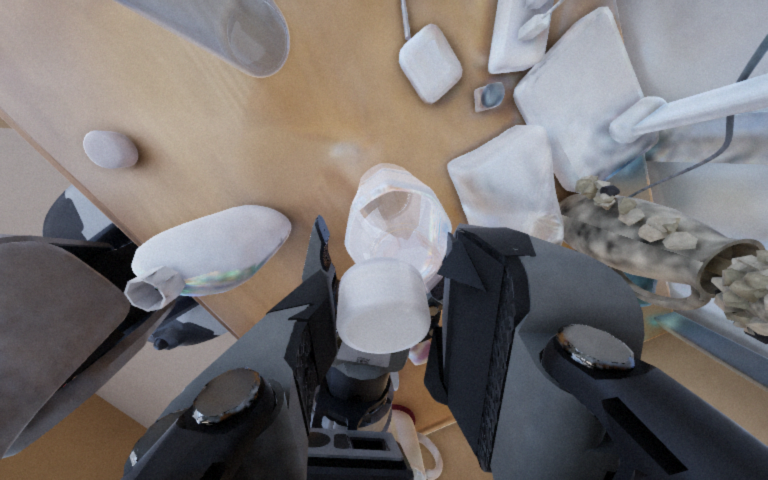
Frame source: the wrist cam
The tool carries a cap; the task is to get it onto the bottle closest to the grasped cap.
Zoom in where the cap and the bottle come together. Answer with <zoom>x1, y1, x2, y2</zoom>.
<zoom>280, 170, 520, 410</zoom>
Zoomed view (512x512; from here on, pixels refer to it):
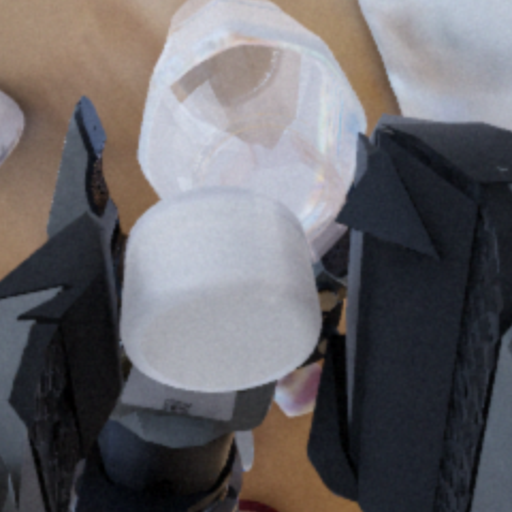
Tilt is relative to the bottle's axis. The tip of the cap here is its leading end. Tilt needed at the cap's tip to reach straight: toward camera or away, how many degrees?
Away, 17°
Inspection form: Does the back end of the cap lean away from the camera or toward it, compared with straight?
The back end leans 17° away from the camera.
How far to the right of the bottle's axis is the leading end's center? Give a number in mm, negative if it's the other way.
-13
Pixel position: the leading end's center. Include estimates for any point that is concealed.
(216, 251)
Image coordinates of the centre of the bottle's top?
(286, 215)
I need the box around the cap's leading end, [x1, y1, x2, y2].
[126, 183, 305, 305]
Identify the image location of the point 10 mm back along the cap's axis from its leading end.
(219, 301)
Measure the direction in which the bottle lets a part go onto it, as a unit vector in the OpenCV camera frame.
[-0.04, -0.35, 0.94]
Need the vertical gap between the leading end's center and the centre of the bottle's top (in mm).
11
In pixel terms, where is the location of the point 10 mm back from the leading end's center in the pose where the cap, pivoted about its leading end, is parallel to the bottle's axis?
(219, 286)
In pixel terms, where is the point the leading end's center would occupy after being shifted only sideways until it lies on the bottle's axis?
(296, 245)
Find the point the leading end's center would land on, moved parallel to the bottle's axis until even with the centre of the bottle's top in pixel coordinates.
(215, 220)
